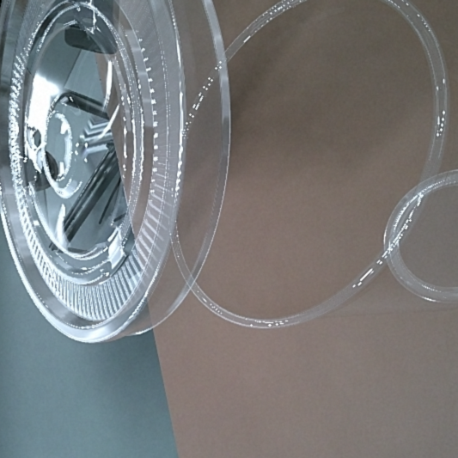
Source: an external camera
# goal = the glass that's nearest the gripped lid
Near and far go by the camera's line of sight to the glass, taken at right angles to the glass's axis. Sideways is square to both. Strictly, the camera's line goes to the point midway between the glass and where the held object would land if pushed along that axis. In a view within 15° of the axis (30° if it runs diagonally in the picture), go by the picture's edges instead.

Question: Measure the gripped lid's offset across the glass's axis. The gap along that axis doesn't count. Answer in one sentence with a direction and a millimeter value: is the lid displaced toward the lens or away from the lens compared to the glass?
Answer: It is displaced 15.4 mm away from the lens.
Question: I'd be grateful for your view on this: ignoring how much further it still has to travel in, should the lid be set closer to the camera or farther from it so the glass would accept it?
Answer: closer
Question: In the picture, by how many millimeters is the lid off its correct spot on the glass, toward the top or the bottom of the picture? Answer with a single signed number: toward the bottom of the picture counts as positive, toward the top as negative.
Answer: +12.9 mm
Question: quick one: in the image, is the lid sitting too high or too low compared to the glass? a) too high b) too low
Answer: b
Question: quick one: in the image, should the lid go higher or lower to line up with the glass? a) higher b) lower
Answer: a
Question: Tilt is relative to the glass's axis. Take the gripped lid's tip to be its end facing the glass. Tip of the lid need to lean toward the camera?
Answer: Yes
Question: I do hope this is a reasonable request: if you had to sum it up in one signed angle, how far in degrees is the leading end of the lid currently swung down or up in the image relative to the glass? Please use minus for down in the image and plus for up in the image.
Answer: +12°
